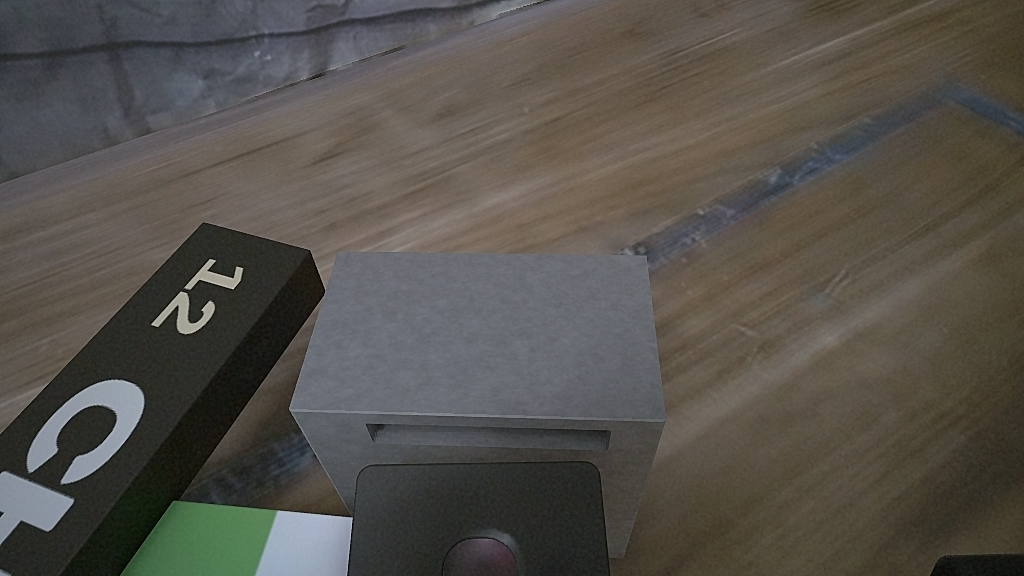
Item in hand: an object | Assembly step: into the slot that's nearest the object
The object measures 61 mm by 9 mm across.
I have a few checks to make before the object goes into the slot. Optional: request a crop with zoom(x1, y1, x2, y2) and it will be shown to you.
zoom(270, 86, 760, 576)
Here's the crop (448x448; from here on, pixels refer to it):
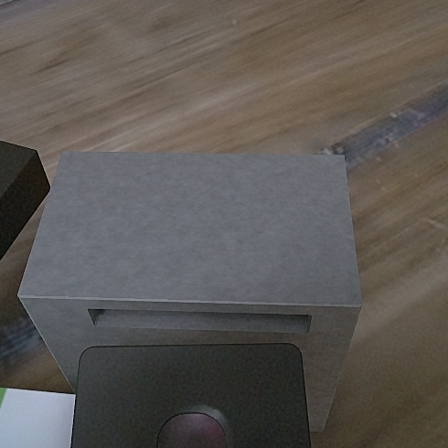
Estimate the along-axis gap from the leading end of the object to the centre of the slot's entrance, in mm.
6.9 mm
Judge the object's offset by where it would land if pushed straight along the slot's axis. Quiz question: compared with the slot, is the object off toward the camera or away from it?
Away from it
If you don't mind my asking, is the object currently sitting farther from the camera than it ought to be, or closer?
farther
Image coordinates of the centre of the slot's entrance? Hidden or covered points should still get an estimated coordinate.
(199, 321)
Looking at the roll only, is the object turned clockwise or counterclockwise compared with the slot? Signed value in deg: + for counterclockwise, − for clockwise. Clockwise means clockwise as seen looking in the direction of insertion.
-4
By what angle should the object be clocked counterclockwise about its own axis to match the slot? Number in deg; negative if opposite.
+4
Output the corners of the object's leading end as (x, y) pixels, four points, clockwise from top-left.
(83, 345), (298, 341), (293, 350), (88, 354)
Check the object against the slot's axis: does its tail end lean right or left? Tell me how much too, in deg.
Right, 5 degrees
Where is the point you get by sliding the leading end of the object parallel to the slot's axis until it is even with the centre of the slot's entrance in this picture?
(193, 326)
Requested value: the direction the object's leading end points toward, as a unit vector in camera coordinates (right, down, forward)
[-0.03, -0.85, 0.52]
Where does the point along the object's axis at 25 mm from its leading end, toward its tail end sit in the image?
(191, 444)
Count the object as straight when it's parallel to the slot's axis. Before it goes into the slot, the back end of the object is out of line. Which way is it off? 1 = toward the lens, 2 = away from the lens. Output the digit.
2
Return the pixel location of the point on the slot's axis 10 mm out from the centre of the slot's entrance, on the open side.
(196, 354)
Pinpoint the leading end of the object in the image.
(191, 348)
